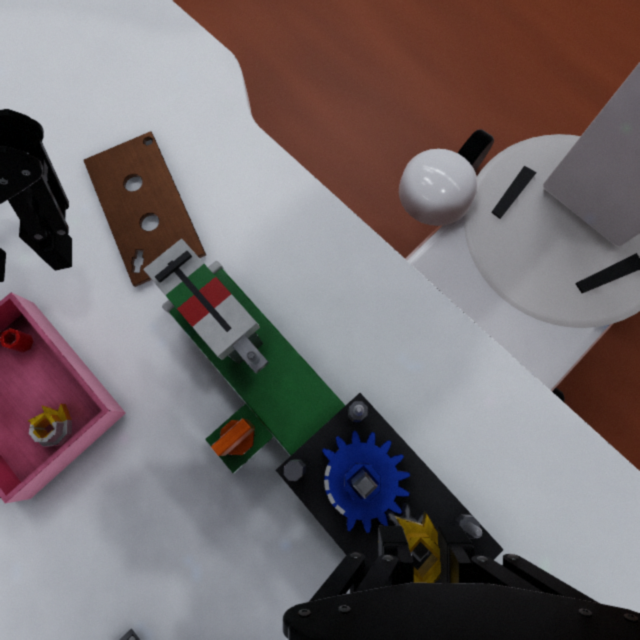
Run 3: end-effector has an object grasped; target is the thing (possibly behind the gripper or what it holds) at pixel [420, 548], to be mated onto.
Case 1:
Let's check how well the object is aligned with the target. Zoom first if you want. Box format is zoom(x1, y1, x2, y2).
zoom(310, 490, 460, 640)
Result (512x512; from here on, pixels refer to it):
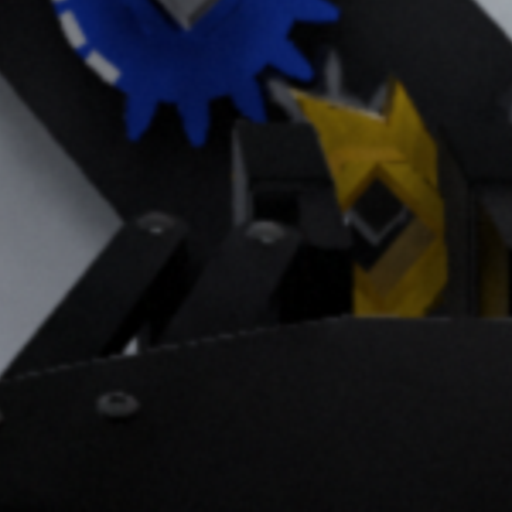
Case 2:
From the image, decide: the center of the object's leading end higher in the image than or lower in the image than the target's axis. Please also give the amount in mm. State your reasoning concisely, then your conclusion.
Leading end at (362, 212), target at (375, 200)
Gap along the axis ≈ 9.3 mm
Pushed straight on, it lands at (350, 196)
Its miss has a component of 3.8 px up in the image
Scale that way ≈ 8.87 px/mm
Offset = 3.8 / 8.87 = 0.4 mm
Answer: 0.4 mm higher
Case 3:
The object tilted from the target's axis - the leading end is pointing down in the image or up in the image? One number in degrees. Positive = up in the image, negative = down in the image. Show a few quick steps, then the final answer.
Leading end at (362, 212)
10 mm back along its center line: (376, 231)
If it were straight, that would be at (375, 232)
The difference has a component of 0.2 px up in the image
At about 9.78 px/mm, that's 0.2 / 9.78 = 0.0 mm
Its rear end leans asin(0.0 / 10) = 0° that way
Answer: 0
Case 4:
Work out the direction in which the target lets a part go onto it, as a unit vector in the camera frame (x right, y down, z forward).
[0.03, 0.24, 0.97]
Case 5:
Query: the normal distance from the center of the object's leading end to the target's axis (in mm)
3.1
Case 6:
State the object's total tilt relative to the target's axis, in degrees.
0
